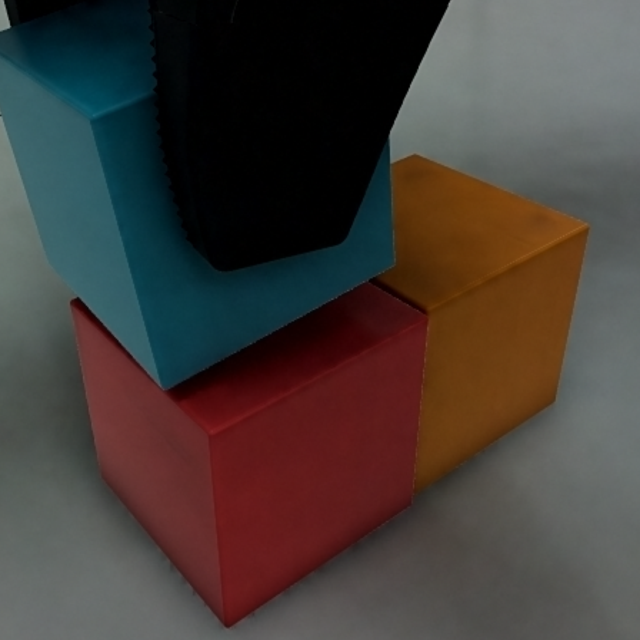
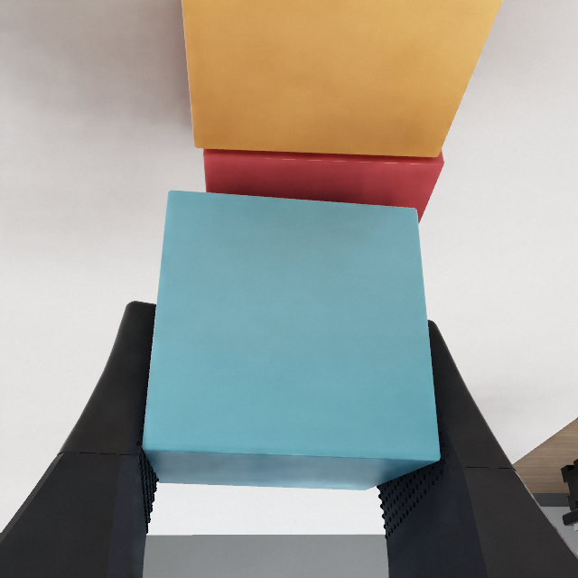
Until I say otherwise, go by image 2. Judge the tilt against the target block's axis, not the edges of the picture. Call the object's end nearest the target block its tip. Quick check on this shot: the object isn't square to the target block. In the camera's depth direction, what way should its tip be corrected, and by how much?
Away from the camera, 7°
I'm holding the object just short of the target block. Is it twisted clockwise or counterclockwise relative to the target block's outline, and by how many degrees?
Clockwise, 4 degrees.
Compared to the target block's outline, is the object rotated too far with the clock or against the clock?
with
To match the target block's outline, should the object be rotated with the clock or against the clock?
against
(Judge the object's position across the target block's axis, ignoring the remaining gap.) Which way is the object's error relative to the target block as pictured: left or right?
Left
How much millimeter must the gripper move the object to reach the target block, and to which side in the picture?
6.5 mm to the right
